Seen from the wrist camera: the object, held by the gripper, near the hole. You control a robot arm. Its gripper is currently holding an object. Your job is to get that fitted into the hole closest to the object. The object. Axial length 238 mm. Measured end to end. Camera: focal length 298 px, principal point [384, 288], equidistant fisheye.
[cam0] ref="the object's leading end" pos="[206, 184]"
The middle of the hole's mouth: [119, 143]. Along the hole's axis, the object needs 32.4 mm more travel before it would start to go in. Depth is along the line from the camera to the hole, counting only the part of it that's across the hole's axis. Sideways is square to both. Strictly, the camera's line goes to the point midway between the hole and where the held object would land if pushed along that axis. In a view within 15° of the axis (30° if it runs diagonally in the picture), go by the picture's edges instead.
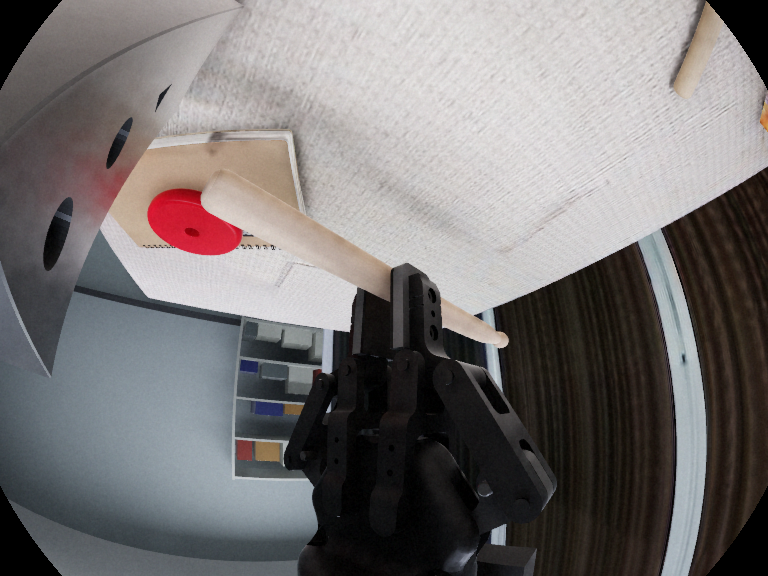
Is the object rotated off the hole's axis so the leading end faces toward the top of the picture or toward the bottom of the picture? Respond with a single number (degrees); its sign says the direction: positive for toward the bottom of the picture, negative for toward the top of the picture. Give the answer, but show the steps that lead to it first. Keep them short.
Leading end at [206, 184]
50 mm back along its center line: [325, 246]
If it were straight, that would be at [325, 241]
The difference has a component of 4.9 px toward the bottom of the picture
At about 2.61 px/mm, that's 4.9 / 2.61 = 1.9 mm
Its back end leans asin(1.9 / 50) = 2° that way, so its leading end points toward the top of the picture
Final answer: -2

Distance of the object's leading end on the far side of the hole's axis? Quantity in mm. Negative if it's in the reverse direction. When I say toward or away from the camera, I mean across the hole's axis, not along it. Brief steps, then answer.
Leading end at [206, 184], hole at [119, 143]
Gap along the axis ≈ 32.4 mm
Pushed straight in, it lands at [120, 144]
Its miss has a component of 1.3 px to the far side
Scale that way ≈ 0.67 px/mm
Offset = 1.3 / 0.67 = 1.9 mm
Final answer: 1.9

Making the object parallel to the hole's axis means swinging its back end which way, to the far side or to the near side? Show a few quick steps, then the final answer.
Leading end at [206, 184]
50 mm back along its center line: [325, 246]
If it were straight, that would be at [325, 241]
The difference has a component of 2.3 px to the near side
At about 1.32 px/mm, that's 2.3 / 1.32 = 1.7 mm
Its back end leans asin(1.7 / 50) = 2° that way, so its leading end points to the far side
Final answer: Far side
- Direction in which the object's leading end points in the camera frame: [-0.66, -0.33, -0.68]
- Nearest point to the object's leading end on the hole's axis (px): [207, 183]
